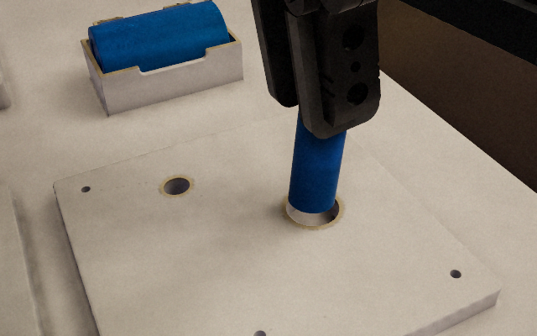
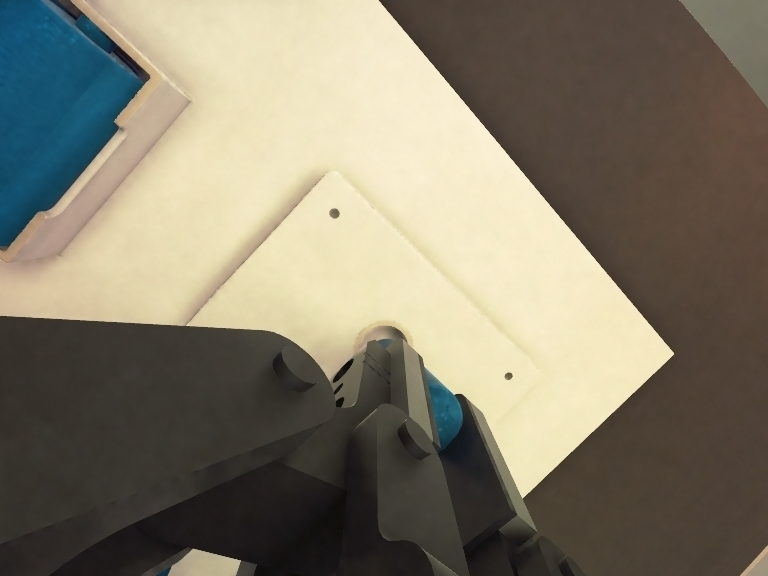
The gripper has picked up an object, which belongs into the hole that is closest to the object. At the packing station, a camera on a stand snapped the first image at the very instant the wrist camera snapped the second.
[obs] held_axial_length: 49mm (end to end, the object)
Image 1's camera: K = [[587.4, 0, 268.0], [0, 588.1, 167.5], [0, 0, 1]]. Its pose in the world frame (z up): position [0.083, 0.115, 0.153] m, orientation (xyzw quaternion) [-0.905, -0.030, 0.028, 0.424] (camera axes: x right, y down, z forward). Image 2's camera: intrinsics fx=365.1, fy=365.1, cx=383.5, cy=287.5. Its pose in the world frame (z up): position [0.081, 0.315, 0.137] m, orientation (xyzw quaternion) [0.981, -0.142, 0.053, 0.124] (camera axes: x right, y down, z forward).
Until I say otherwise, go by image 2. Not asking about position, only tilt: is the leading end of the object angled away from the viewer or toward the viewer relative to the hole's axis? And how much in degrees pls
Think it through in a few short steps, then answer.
If it were straight, the object would be seen about 26° from end-on
It's seen about 19° from end-on
Its tail end leans 26 - 19 = 7° toward the viewer, so its leading end points away from the viewer
So: Away, 7°
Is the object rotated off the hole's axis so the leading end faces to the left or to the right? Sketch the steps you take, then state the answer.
Leading end at (386, 361)
10 mm back along its center line: (391, 369)
If it were straight, that would be at (390, 374)
The difference has a component of 3.0 px to the right
At about 3.11 px/mm, that's 3.0 / 3.11 = 1.0 mm
Its tail end leans asin(1.0 / 10) = 6° that way, so its leading end points to the left
So: Left
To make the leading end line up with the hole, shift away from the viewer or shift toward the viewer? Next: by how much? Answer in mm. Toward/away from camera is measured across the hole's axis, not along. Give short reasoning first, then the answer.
Image 2: leading end at (386, 361), hole at (383, 349)
Image 1: leading end at (311, 200), hole at (312, 206)
Let g be the gap along the axis, d the offset away from image 2's camera, and s the offset to the right in image 2
s ≈ -0.6 mm
In image 2 it looks 4.1 mm out along the axis: 0.41 g + 0.91 d + 0.01 s = 4.1
In image 1 it looks 2.0 mm out along the axis: 0.73 g - 0.69 d + 0.03 s = 2.0
Solving: g = 4.9 mm, d = 2.3 mm
So: Toward, 2.3 mm
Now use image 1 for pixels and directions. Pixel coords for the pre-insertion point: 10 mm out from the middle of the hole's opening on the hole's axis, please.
(313, 184)
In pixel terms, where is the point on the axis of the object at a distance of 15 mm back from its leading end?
(316, 162)
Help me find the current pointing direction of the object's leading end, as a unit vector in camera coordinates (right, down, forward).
[-0.08, 0.85, 0.53]
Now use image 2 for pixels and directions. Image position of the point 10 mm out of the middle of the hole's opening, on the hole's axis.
(387, 361)
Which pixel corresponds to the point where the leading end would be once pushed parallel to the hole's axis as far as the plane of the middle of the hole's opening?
(384, 355)
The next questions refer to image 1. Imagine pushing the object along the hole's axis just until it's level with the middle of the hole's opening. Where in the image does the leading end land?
(310, 211)
